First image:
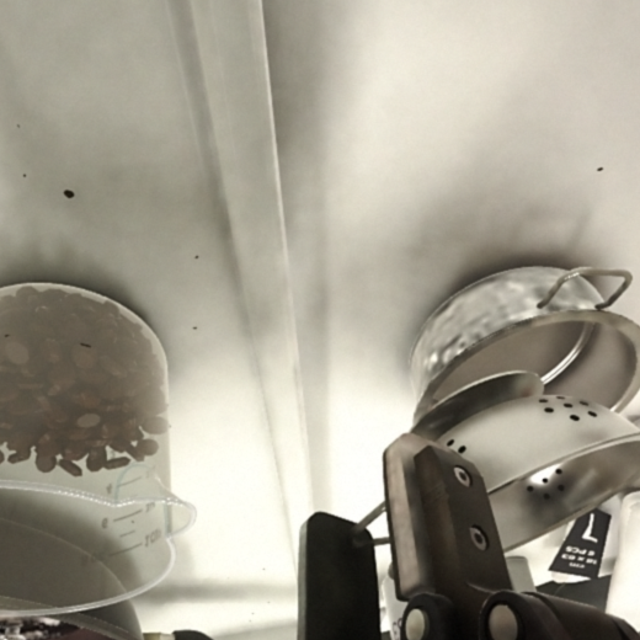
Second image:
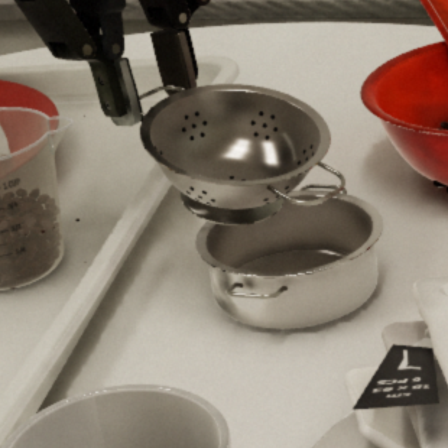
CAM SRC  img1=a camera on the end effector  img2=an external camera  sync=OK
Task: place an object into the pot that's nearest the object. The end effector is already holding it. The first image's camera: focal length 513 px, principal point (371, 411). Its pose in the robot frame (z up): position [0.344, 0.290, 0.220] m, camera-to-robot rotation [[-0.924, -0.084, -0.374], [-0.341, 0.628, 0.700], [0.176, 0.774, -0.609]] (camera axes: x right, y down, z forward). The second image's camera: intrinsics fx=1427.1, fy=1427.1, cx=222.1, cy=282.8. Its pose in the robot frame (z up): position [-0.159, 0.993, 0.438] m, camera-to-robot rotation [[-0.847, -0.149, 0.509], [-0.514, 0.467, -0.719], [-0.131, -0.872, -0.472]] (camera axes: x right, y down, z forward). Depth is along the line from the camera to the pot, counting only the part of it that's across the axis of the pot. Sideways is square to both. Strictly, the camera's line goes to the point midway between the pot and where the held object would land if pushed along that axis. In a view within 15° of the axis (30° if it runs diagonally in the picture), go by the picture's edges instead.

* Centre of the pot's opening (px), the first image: (530, 404)
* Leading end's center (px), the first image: (472, 419)
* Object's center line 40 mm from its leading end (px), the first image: (527, 516)
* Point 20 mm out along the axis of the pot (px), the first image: (548, 442)
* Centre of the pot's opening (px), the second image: (288, 230)
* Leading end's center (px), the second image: (232, 195)
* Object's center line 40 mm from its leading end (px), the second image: (235, 132)
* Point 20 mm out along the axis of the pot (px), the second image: (284, 197)
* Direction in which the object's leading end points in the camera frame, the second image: [-0.04, 0.79, 0.61]
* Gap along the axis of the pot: 14.6 mm
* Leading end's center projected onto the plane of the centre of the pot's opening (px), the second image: (235, 219)
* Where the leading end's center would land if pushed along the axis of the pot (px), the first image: (461, 390)
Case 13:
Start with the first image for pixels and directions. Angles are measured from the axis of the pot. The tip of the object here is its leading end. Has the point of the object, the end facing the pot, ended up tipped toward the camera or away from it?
Toward the camera
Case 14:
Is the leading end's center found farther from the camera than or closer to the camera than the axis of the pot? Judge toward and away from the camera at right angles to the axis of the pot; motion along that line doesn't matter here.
Closer
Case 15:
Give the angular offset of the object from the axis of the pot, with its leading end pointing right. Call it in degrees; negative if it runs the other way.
-7
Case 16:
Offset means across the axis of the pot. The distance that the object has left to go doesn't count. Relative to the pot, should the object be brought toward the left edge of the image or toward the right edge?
It should be brought toward the right edge.
